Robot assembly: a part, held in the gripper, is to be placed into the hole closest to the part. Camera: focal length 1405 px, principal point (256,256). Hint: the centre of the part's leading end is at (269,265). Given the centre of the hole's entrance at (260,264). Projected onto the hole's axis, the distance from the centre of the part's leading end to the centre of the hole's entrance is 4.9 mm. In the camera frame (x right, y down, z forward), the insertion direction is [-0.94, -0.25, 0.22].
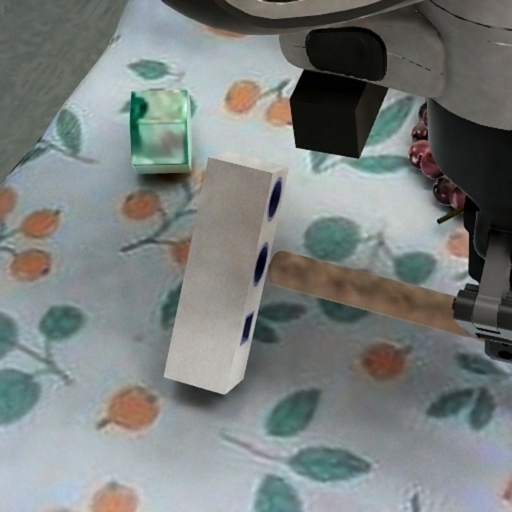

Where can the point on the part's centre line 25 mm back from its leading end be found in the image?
(319,278)
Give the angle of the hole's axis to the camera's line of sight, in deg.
77
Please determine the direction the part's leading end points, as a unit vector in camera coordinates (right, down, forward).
[-0.94, -0.25, 0.22]
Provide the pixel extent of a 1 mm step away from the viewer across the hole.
0.5
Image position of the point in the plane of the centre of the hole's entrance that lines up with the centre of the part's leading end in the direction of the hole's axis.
(260,263)
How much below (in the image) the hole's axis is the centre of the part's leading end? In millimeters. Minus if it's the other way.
-0.6
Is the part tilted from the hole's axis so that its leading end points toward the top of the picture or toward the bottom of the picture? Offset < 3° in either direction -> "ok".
ok
